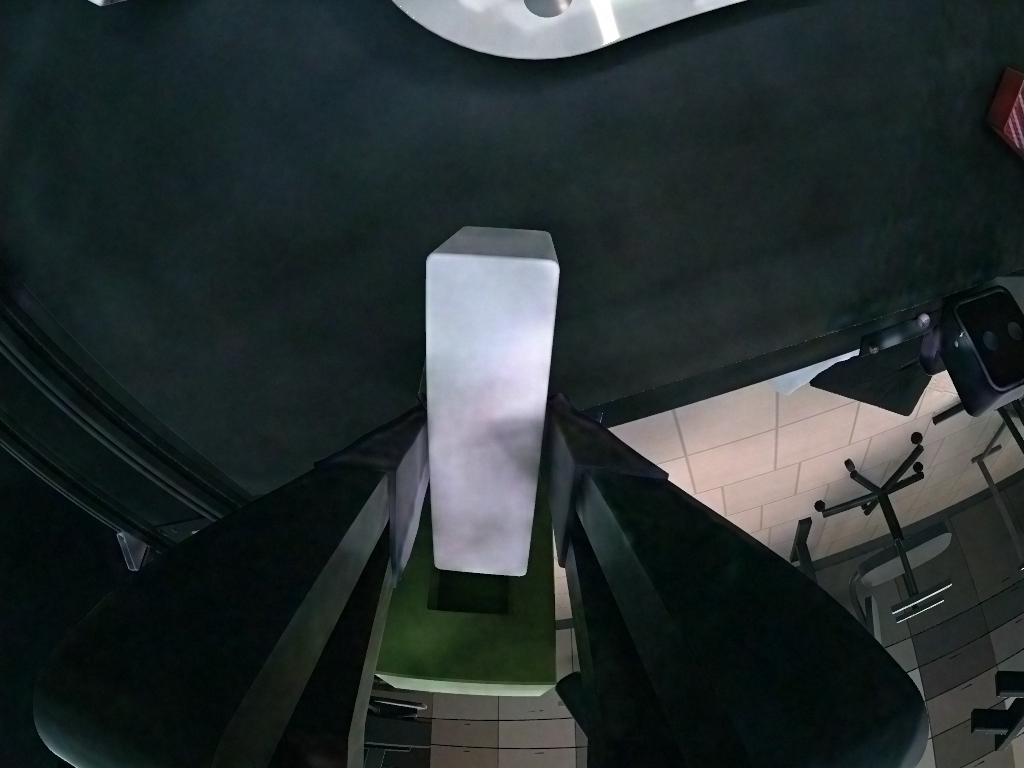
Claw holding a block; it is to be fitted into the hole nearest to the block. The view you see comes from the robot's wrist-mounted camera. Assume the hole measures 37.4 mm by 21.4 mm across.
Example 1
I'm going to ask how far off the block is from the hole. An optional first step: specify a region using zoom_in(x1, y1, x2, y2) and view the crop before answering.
zoom_in(250, 178, 840, 768)
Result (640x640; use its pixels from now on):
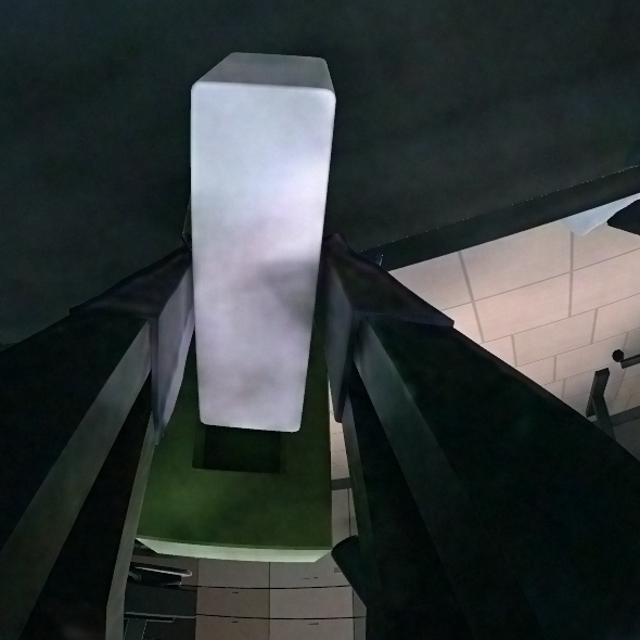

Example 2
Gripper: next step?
Swing the block's rear end 21.2° nearer to the camera, pivoting on its leading end. Roll it 3.0° anticlockwise, as seen from its rear end. Move the block 3.1 mm to the left and 3.4 mm nearer to the camera. Then push it straight in.

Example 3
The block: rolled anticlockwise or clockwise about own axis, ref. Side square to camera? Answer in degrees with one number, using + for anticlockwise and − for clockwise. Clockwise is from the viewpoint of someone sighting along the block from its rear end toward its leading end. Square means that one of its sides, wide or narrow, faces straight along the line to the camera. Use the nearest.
-3.3

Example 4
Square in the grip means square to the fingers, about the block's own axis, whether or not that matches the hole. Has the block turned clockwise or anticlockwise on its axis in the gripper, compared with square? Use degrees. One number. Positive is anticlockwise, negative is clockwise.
-3.6
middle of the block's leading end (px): (256, 371)
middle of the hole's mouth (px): (243, 398)
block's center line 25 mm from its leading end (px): (260, 281)
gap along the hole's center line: 8.4 mm
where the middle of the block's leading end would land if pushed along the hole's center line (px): (256, 386)
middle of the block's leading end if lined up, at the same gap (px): (243, 384)
